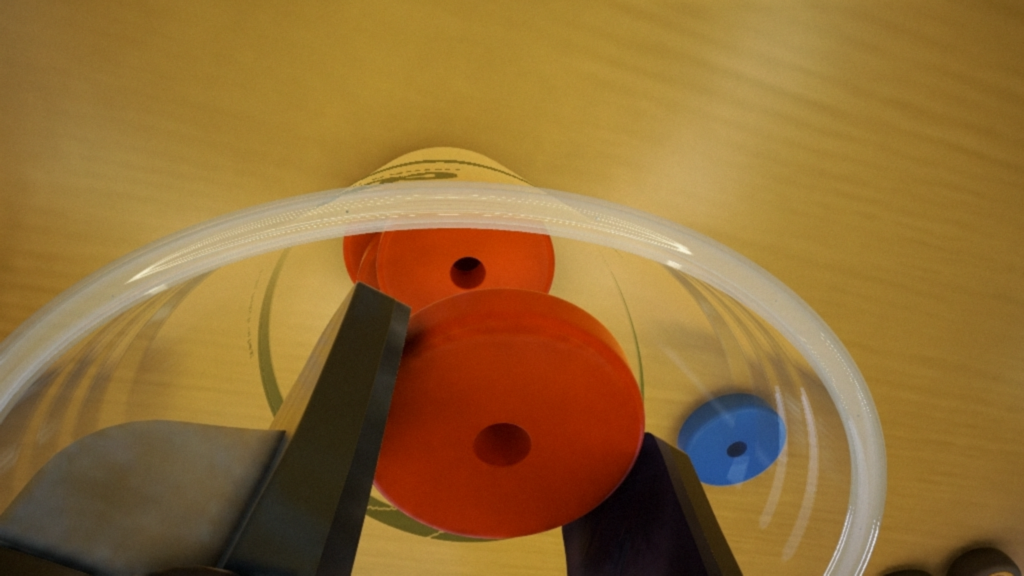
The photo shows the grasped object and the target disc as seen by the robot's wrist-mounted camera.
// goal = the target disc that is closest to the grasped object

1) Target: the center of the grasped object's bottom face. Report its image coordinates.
(499, 399)

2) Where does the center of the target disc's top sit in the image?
(467, 273)

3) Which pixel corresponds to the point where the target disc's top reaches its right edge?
(555, 262)

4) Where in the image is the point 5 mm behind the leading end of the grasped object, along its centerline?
(501, 423)

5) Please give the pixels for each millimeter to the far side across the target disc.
4.3

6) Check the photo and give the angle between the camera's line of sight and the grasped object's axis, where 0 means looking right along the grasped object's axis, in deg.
39

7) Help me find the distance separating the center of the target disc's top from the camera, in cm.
11.6 cm

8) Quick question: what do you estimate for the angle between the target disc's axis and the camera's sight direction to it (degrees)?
26

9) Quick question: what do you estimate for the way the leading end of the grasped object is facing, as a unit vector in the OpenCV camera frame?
[-0.06, -0.47, 0.88]

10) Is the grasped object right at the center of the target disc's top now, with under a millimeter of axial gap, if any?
No

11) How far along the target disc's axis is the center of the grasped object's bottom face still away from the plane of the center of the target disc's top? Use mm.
42.0 mm

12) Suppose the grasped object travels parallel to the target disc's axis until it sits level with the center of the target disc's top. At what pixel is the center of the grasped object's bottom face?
(479, 273)

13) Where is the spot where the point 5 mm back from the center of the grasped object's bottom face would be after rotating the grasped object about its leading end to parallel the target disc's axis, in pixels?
(503, 423)

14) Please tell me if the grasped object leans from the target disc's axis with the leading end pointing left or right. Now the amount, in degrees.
4 degrees right

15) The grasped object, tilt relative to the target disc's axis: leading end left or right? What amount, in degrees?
4 degrees right

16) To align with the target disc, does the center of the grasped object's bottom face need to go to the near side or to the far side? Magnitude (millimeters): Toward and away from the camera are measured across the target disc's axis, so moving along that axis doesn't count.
0.2 mm to the near side

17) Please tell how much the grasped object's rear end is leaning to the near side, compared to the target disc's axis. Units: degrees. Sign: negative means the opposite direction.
0

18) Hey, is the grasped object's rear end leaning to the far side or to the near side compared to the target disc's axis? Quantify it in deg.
0 degrees

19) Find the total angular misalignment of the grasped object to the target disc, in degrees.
4
